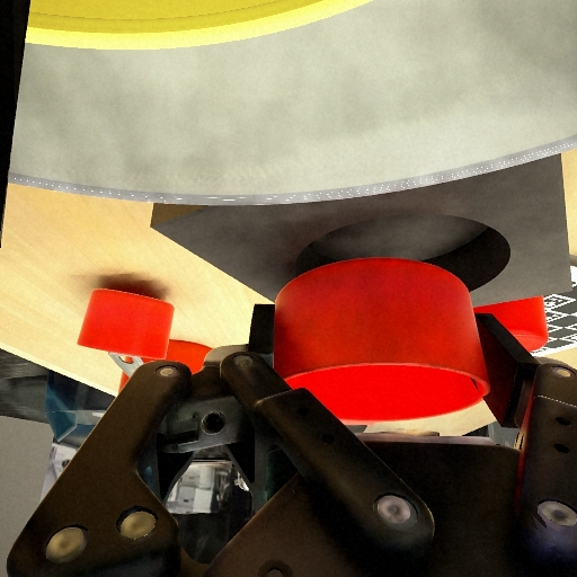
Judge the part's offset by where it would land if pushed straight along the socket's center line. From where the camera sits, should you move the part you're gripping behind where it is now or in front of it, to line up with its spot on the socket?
In front
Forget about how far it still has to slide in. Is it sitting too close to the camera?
No
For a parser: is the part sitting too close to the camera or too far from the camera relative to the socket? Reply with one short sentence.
It is too far from the camera.
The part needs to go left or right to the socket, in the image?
Right
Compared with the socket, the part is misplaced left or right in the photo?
Left
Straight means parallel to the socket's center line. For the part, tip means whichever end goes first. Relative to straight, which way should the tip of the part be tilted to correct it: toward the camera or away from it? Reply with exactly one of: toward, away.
toward
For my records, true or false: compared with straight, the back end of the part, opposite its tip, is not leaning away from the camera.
True
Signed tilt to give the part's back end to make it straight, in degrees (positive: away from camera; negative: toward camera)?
+4°
